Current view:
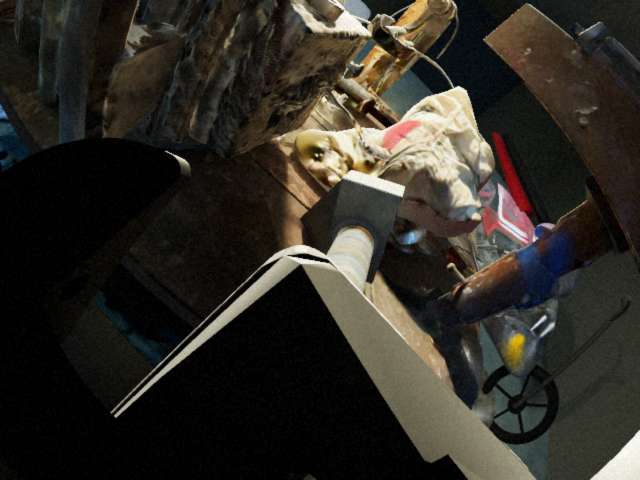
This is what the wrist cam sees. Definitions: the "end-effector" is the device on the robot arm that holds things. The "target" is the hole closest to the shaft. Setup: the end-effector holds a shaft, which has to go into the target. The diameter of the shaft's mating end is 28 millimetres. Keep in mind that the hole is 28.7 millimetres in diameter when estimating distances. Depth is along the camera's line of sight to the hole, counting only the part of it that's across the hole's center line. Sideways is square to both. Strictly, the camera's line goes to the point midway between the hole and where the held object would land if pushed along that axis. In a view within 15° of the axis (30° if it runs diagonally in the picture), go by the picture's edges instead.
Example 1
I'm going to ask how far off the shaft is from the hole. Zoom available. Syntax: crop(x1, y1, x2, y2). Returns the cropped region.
crop(300, 190, 400, 290)
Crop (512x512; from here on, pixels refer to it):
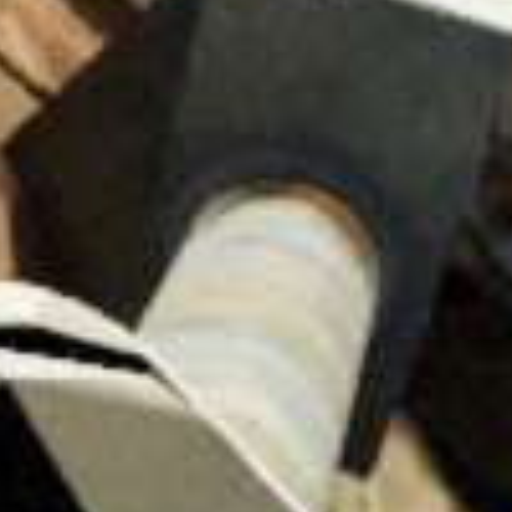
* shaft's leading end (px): [280, 272]
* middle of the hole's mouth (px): [278, 263]
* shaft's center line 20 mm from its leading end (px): [260, 325]
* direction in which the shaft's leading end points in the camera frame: [0.24, -0.33, 0.91]
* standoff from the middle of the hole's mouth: 0.6 cm
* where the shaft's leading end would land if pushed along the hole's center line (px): [289, 256]
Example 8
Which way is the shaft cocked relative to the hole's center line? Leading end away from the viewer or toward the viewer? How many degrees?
6° away
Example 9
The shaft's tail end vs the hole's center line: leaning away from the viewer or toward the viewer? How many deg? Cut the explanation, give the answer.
6° toward
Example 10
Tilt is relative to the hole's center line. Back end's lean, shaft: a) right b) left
a
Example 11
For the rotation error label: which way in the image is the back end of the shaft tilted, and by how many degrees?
Right, 3°
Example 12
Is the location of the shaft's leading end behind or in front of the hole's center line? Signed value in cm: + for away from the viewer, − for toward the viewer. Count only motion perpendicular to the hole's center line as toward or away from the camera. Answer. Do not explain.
-0.2
